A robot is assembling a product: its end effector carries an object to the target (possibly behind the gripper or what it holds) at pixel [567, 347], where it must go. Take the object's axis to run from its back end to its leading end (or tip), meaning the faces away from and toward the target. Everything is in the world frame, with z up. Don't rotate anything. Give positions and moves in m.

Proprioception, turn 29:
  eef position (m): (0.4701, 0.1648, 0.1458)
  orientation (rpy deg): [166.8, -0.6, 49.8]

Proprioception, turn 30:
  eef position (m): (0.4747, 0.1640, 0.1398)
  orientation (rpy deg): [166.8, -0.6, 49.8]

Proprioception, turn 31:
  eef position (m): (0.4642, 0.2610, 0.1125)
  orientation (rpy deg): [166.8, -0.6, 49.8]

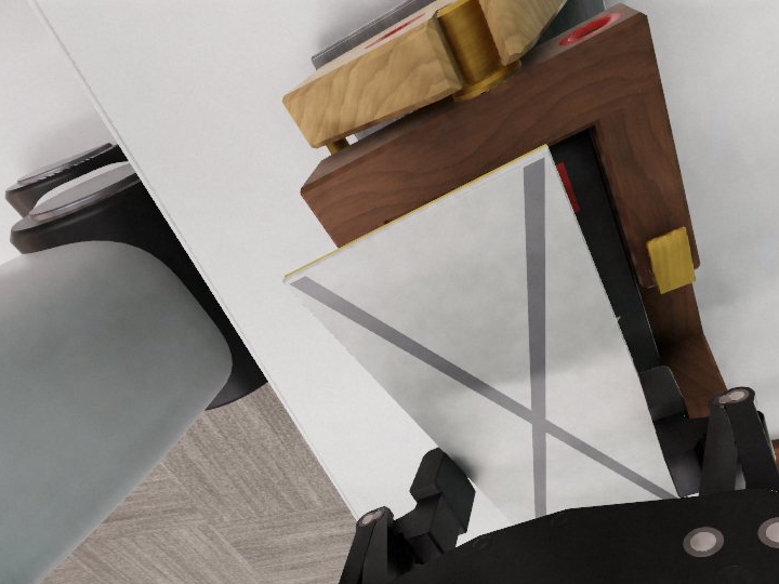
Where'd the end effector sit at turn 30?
(0.4747, 0.1640, 0.1398)
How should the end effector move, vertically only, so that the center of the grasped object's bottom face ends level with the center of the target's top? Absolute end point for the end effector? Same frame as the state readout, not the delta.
(0.4642, 0.2610, 0.0691)
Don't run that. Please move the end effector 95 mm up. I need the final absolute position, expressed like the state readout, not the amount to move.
(0.4642, 0.2610, 0.2075)
